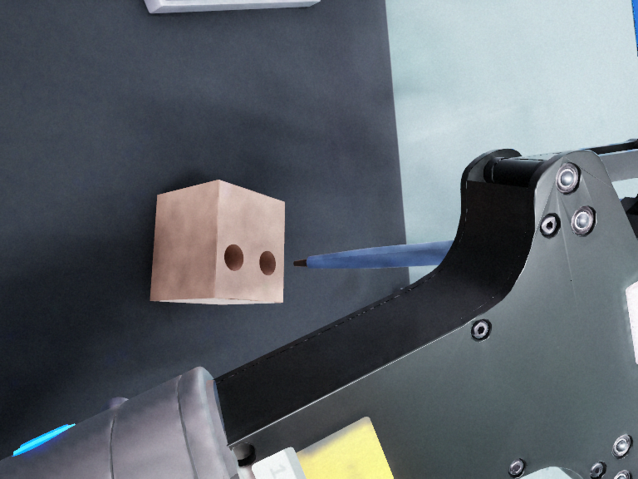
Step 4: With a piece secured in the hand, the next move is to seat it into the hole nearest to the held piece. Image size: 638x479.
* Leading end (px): (295, 263)
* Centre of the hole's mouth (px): (267, 263)
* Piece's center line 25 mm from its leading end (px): (339, 260)
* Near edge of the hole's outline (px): (259, 263)
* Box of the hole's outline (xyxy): [259, 250, 275, 275]
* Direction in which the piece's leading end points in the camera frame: [-0.81, 0.09, 0.58]
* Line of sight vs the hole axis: 49 deg
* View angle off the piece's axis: 52 deg
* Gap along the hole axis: 0.019 m
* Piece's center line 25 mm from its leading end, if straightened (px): (340, 259)
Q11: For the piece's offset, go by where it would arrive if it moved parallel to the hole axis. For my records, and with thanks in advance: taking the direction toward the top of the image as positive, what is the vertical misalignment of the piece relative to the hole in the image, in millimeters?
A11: -1 mm
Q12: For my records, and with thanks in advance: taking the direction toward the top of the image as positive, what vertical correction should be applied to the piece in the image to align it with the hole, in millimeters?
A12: +1 mm
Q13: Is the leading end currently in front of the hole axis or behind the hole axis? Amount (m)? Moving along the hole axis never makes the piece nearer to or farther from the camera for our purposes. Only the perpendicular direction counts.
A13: In front, 0.002 m
